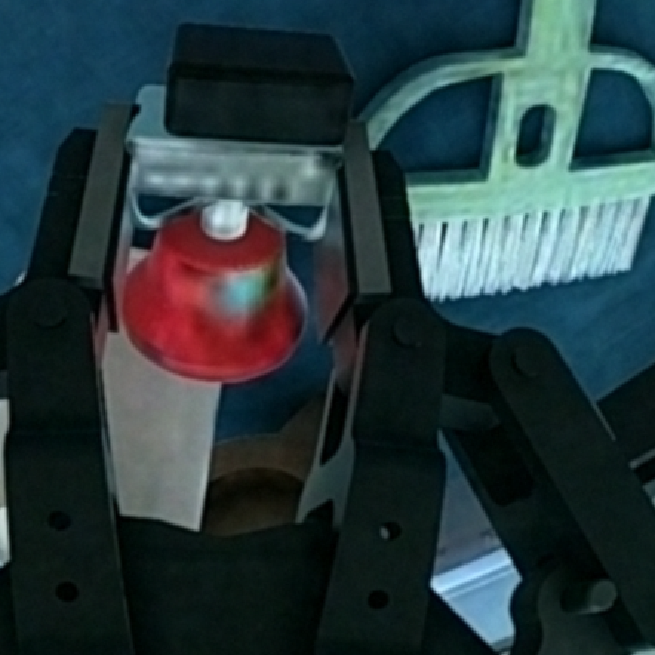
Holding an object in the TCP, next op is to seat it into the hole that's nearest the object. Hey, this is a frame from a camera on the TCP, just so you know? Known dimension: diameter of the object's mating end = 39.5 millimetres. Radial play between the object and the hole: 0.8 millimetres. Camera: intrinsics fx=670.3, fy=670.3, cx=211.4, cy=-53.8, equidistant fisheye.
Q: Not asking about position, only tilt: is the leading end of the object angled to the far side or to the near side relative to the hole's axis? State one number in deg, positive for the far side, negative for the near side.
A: 5
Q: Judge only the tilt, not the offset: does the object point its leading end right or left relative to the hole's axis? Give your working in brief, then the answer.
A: Leading end at [211, 319]
50 mm back along its center line: [235, 121]
If it were straight, that would be at [153, 123]
The difference has a component of 77.7 px right
At about 5.56 px/mm, that's 77.7 / 5.56 = 14.0 mm
Its back end leans asin(14.0 / 50) = 16° that way, so its leading end points left
Answer: Left
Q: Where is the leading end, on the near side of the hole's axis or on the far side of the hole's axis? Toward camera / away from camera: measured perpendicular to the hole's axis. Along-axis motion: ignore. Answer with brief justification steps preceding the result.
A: Leading end at [211, 319], hole at [250, 519]
Gap along the axis ≈ 94.0 mm
Pushed straight in, it lands at [277, 516]
Its miss has a component of 6.2 px to the near side
Scale that way ≈ 2.6 px/mm
Offset = 6.2 / 2.6 = 2.4 mm
Answer: Near side
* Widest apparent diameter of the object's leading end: 183 px
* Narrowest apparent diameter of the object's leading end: 123 px
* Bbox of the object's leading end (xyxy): [120, 262, 301, 386]
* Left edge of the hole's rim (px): [185, 537]
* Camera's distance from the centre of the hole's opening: 22.7 cm
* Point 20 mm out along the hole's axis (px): [238, 489]
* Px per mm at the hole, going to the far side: 2.6
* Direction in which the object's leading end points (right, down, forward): [-0.09, 0.97, 0.23]
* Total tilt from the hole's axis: 17°
